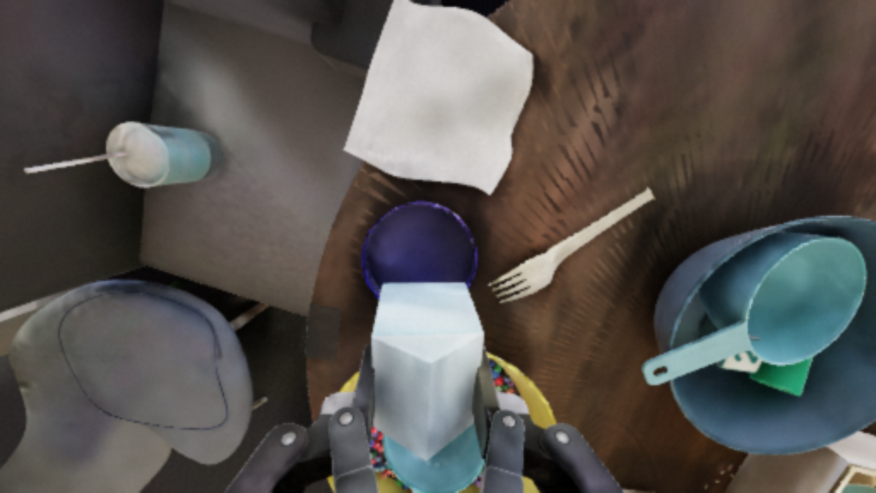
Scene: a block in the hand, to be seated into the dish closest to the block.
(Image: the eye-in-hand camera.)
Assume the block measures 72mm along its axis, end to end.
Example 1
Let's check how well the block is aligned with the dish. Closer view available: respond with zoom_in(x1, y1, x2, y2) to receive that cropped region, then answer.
zoom_in(320, 110, 640, 430)
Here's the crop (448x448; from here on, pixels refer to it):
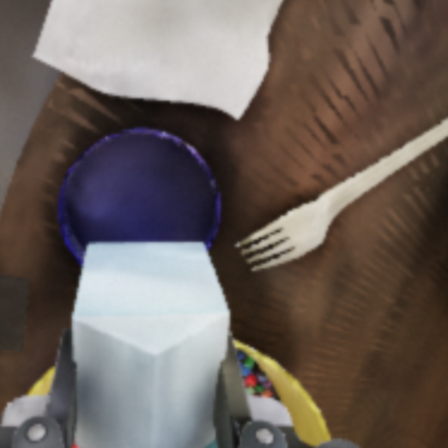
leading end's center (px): (144, 295)
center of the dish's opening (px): (138, 212)
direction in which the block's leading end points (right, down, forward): [-0.10, -0.33, 0.94]
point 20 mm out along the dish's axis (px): (136, 223)
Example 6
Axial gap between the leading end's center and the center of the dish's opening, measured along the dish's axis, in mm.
Can't tell exactly at this size: about 47 to 75 mm. A closer look would settle it.
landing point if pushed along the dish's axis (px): (150, 241)
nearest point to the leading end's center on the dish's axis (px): (128, 258)
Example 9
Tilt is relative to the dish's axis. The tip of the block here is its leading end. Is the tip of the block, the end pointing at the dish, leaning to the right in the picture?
No
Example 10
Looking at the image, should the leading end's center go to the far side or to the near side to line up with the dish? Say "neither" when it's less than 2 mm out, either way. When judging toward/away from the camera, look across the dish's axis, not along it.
near side
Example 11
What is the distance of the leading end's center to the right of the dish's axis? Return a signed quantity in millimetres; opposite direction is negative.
9.4
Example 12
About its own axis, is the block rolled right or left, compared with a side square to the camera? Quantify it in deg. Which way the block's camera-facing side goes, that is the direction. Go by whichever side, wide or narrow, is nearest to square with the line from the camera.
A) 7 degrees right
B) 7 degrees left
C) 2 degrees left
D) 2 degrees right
A
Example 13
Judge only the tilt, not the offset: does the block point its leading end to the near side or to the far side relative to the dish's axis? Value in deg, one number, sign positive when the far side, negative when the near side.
-5
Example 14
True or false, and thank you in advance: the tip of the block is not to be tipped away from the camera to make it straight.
False
